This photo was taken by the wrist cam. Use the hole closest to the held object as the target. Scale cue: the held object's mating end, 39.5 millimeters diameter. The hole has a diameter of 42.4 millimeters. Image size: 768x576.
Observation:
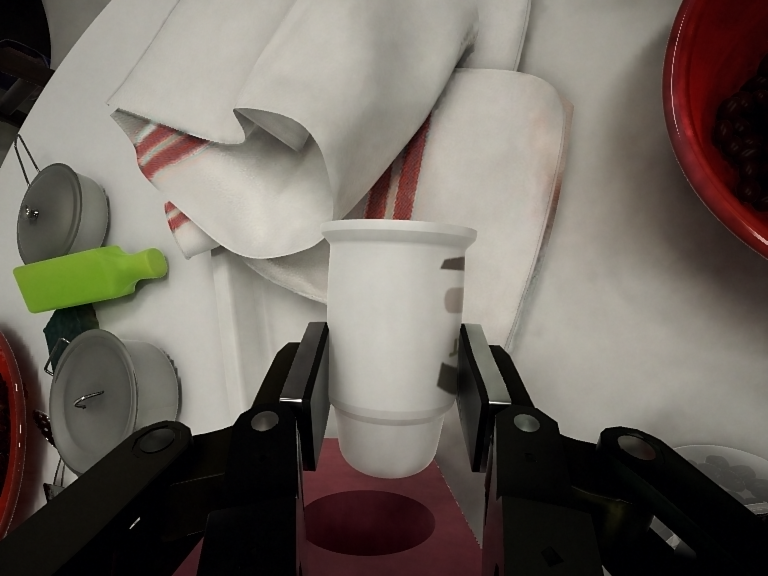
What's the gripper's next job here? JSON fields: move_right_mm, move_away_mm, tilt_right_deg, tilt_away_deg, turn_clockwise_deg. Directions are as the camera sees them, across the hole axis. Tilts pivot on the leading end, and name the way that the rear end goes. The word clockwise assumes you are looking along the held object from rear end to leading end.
{"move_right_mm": -5.8, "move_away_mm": 3.7, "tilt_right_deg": -1, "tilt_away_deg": 8, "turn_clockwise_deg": 0}
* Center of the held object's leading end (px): (386, 462)
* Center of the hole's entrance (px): (366, 517)
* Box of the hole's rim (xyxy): [297, 490, 435, 555]
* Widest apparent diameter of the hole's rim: 138 px
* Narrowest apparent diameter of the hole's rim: 66 px
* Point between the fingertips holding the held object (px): (393, 345)
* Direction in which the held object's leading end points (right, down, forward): [-0.05, 1.00, 0.04]
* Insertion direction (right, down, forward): [-0.03, 0.99, -0.10]
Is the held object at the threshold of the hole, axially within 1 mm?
No
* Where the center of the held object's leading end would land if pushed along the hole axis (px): (385, 523)
